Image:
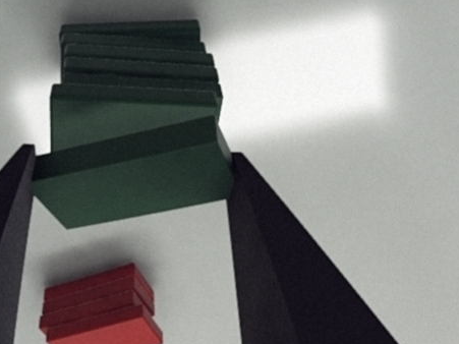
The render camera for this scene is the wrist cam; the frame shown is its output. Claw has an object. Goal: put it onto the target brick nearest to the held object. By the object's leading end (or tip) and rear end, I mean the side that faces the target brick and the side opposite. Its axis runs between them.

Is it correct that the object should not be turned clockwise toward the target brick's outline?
No

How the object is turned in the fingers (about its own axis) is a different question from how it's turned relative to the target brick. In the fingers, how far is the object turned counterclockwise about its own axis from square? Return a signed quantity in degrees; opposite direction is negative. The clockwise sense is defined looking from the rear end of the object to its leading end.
+24

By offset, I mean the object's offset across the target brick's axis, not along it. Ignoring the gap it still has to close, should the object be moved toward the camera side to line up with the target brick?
No

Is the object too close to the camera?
Yes.

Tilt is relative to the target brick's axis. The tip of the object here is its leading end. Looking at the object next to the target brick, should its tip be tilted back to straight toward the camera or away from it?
Its tip should be tilted back away from the camera.

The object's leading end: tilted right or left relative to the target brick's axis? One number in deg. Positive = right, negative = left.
+1

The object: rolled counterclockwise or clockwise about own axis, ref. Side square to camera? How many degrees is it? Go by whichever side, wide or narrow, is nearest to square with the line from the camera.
21° counterclockwise

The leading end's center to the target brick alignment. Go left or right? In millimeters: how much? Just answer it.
0 mm

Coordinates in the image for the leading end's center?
(133, 164)

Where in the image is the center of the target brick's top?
(131, 135)

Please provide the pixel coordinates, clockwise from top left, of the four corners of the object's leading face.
(25, 156), (214, 113), (239, 170), (68, 205)

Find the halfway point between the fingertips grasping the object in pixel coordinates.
(131, 160)

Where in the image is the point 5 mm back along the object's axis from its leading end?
(133, 183)

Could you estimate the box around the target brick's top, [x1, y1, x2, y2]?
[47, 95, 220, 171]

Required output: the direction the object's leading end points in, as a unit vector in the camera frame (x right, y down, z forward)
[-0.03, -0.78, 0.63]

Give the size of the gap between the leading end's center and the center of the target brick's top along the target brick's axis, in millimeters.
23

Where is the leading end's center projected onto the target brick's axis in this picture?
(131, 195)

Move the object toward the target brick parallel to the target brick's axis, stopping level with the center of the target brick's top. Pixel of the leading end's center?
(133, 105)

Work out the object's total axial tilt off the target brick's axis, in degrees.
16
